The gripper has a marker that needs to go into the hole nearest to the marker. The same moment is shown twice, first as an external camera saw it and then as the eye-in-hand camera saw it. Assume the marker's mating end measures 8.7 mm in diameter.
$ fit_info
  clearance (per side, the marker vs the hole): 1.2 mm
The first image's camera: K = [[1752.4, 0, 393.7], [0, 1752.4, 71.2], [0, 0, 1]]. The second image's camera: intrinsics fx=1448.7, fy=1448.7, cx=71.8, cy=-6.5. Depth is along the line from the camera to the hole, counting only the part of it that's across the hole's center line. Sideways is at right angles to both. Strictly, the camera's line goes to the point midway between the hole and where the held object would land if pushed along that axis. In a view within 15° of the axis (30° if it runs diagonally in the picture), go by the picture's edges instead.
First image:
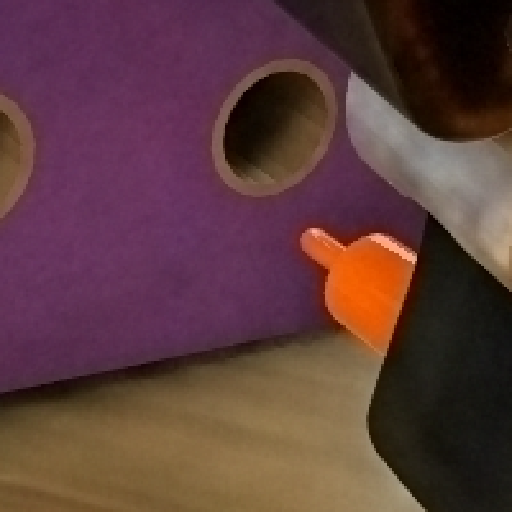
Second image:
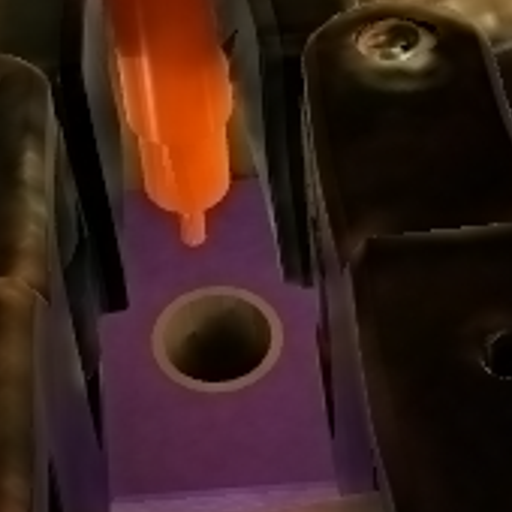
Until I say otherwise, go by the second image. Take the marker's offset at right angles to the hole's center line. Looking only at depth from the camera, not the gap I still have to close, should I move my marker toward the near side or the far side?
Toward the near side.
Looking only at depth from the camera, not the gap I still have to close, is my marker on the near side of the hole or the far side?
It's on the far side.
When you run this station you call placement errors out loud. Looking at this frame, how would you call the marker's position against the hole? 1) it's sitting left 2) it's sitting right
1
